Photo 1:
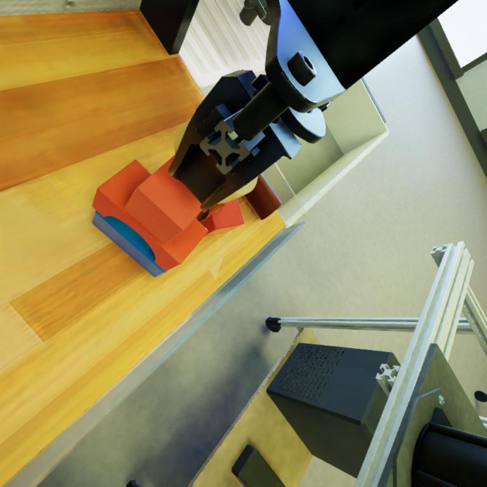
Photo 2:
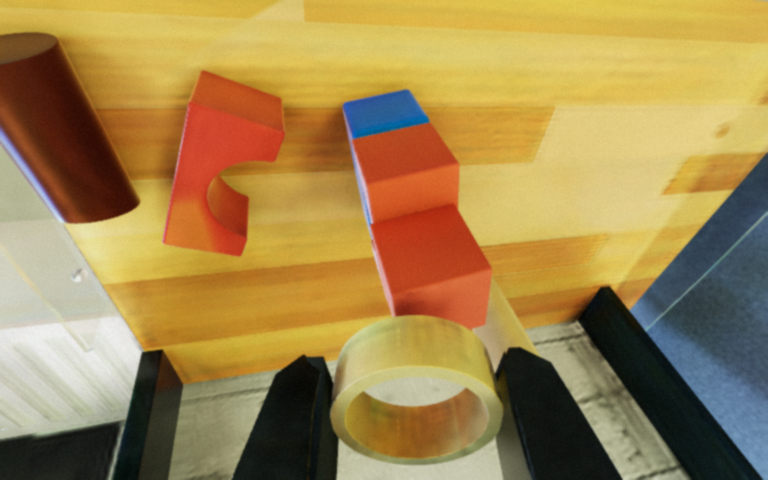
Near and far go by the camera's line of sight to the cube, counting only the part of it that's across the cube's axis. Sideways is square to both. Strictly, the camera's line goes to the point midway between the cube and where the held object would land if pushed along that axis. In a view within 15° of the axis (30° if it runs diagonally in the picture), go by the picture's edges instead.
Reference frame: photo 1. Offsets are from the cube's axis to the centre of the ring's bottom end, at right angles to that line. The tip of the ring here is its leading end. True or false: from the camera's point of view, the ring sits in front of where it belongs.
False
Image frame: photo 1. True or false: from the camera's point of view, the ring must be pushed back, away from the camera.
False
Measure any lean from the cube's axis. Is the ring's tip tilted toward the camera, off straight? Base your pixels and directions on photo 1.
Yes.
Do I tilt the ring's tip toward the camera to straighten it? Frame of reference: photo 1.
No.
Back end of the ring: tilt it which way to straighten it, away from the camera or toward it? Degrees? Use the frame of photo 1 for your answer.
Toward the camera, 12.8°
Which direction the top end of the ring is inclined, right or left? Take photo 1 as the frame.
It is inclined to the right.
